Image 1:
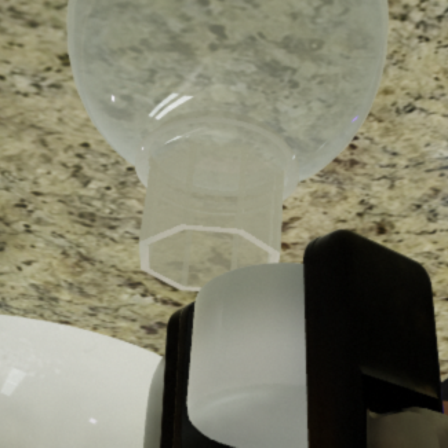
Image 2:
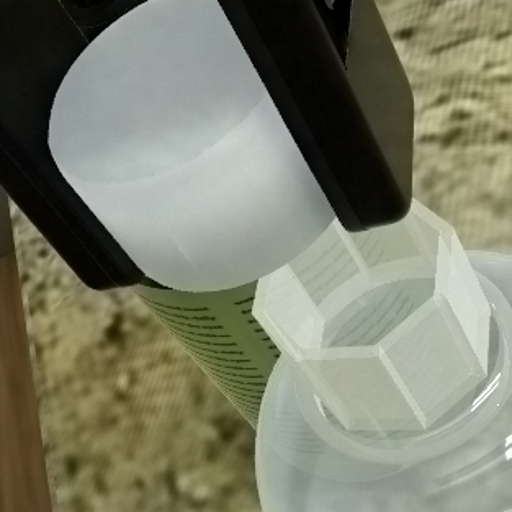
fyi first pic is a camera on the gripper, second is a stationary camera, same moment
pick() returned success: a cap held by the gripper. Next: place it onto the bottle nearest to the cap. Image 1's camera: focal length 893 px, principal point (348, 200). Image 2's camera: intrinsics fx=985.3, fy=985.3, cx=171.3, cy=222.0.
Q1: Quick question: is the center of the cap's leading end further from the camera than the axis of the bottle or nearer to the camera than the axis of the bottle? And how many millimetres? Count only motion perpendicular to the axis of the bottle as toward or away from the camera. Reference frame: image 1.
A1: Nearer, 2 mm
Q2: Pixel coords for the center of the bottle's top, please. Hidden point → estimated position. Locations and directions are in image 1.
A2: (208, 261)
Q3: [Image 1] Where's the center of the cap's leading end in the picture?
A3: (289, 307)
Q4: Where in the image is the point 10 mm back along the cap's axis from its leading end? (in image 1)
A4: (287, 367)
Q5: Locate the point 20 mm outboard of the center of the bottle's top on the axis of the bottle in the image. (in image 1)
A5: (197, 378)
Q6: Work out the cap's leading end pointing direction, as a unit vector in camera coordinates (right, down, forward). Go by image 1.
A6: [0.00, -0.84, 0.55]
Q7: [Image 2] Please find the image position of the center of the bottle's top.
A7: (350, 271)
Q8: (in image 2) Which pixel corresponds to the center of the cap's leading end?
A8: (237, 185)
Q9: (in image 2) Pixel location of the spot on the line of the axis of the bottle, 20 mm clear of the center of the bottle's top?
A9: (278, 153)
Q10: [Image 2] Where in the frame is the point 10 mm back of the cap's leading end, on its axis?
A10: (197, 128)
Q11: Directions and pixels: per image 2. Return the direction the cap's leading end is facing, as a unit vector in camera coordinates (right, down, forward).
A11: [0.47, 0.59, 0.66]
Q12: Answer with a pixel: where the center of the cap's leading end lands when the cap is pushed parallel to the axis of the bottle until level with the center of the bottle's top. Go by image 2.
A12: (267, 230)
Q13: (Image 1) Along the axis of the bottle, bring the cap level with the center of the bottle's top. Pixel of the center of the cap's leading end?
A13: (291, 258)
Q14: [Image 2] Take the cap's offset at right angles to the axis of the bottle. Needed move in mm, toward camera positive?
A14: 12 mm
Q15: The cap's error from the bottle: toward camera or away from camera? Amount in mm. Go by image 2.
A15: Away from camera, 12 mm.
